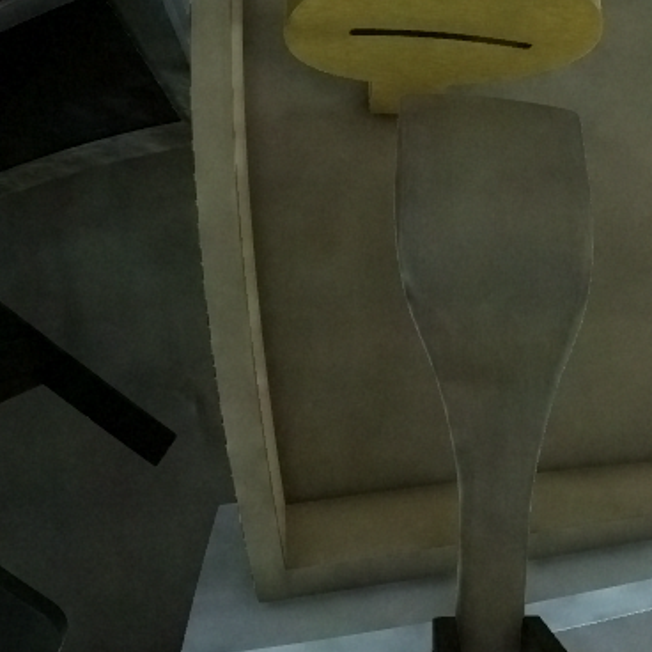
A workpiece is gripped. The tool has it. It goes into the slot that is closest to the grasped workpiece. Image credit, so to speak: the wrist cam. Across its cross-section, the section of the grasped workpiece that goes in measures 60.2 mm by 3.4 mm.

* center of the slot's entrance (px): (444, 35)
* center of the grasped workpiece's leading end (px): (491, 97)
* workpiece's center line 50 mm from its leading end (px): (496, 226)
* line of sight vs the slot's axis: 63°
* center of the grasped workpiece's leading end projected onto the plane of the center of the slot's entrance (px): (486, 36)
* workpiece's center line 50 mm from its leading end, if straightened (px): (498, 236)
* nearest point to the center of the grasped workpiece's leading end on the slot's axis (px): (448, 97)

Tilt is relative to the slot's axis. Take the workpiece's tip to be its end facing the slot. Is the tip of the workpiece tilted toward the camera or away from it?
away

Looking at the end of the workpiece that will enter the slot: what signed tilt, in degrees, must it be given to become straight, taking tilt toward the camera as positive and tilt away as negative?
15°

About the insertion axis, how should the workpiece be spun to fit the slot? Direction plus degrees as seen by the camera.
CW 10°
